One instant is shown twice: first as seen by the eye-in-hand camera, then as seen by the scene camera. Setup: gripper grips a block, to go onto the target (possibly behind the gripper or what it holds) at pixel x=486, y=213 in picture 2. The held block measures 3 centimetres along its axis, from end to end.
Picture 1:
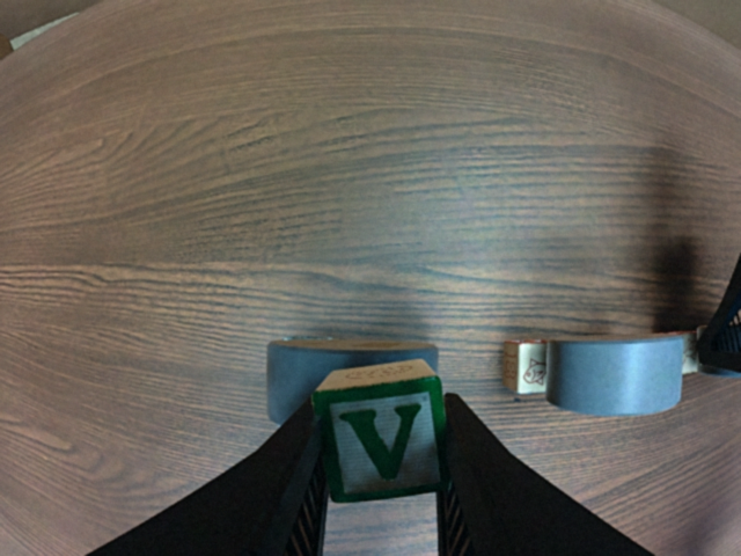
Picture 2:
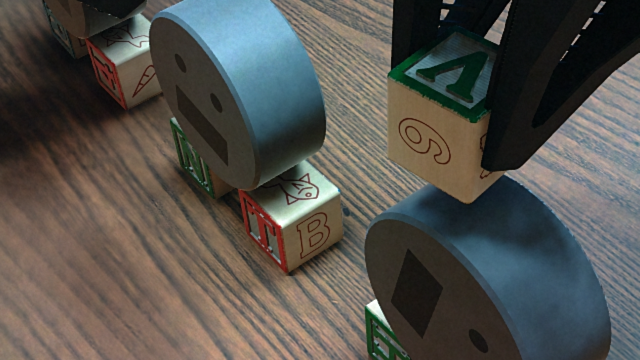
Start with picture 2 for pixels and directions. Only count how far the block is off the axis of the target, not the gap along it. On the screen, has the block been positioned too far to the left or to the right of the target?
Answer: It has been positioned too far to the left.
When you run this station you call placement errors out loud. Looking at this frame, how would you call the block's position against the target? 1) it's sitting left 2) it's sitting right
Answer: 1
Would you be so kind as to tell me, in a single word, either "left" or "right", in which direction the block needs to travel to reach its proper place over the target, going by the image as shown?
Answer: right
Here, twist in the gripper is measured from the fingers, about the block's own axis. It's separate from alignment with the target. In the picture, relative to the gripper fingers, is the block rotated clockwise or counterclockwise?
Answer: It's rotated counterclockwise.
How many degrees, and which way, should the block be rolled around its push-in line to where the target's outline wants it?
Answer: 9° clockwise.
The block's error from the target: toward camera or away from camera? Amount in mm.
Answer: Away from camera, 10.2 mm.
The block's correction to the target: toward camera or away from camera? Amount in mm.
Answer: Toward camera, 10.2 mm.
